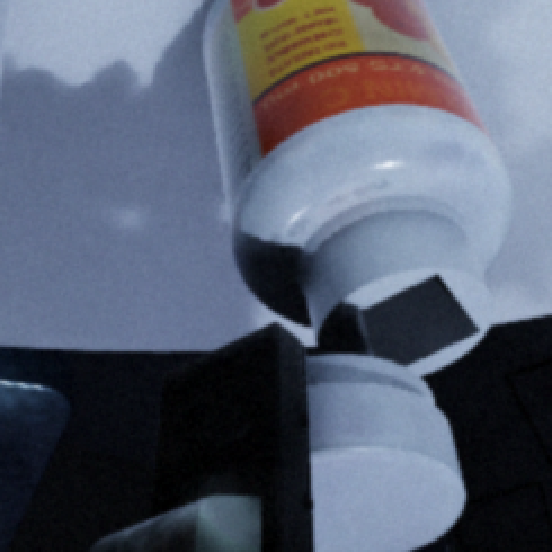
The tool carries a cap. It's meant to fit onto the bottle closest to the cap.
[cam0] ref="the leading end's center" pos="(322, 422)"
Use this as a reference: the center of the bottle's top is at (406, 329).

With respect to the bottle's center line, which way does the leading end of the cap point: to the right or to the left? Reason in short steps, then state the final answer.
Leading end at (322, 422)
10 mm back along its center line: (329, 480)
If it were straight, that would be at (334, 480)
The difference has a component of 5.0 px to the left
At about 6.57 px/mm, that's 5.0 / 6.57 = 0.8 mm
Its back end leans asin(0.8 / 10) = 5° that way, so its leading end points to the right
Answer: right
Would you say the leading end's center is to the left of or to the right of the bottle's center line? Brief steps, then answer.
Leading end at (322, 422), bottle at (406, 329)
Gap along the axis ≈ 14.9 mm
Pushed straight on, it lands at (307, 348)
Its miss has a component of 100.9 px to the left
Scale that way ≈ 5.73 px/mm
Offset = 100.9 / 5.73 = 17.6 mm
Answer: left
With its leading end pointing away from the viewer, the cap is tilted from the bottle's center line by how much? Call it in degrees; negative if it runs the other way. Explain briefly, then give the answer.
Leading end at (322, 422)
10 mm back along its center line: (329, 480)
If it were straight, that would be at (334, 480)
The difference has a component of 1.1 px toward the viewer
At about 3.05 px/mm, that's 1.1 / 3.05 = 0.4 mm
Its back end leans asin(0.4 / 10) = 2° that way, so its leading end points away from the viewer
Answer: 2
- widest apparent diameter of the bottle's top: 182 px
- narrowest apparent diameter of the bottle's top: 104 px
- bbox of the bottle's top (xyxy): [317, 268, 494, 382]
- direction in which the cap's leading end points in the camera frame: [-0.13, -0.70, 0.71]
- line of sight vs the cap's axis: 58°
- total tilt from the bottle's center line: 5°
